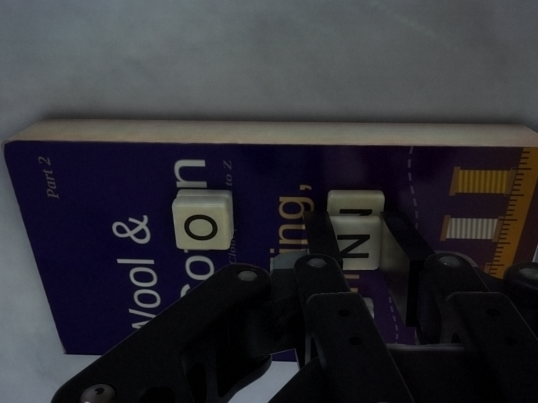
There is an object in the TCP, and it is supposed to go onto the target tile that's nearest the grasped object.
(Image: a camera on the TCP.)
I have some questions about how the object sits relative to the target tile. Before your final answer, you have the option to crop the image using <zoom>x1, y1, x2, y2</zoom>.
<zoom>280, 150, 420, 290</zoom>
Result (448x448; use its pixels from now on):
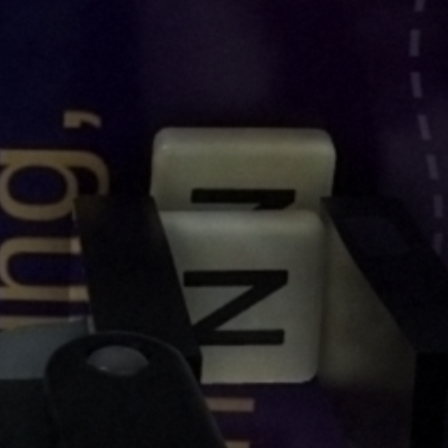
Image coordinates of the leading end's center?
(228, 290)
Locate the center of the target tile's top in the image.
(240, 222)
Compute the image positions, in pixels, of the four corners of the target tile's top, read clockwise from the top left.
(155, 144), (340, 146), (321, 297), (147, 294)
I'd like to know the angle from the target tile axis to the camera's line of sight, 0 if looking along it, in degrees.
32.6
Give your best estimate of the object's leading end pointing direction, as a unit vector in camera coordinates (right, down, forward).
[0.00, -0.35, 0.94]
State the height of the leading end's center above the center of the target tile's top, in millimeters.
2.2
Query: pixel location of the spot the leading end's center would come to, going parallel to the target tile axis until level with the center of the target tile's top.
(226, 278)
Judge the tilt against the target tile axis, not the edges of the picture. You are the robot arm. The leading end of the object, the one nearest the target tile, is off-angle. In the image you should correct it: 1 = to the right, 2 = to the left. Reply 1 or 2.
1
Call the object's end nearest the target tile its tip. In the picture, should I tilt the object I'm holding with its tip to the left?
No
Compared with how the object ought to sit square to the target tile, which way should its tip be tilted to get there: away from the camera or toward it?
Toward it
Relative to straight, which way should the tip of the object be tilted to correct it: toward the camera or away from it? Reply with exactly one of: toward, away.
toward
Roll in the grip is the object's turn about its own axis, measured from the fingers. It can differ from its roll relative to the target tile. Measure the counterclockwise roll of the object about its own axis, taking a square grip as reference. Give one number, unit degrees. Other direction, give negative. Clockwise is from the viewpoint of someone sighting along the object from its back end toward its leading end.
+0.8
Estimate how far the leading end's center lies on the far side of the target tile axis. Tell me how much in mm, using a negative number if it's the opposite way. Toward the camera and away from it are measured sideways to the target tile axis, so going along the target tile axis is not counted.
+6.9
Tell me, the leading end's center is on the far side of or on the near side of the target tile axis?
far side
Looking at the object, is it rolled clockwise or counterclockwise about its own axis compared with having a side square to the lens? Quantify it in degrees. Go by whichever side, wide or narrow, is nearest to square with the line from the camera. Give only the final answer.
20.3 degrees clockwise
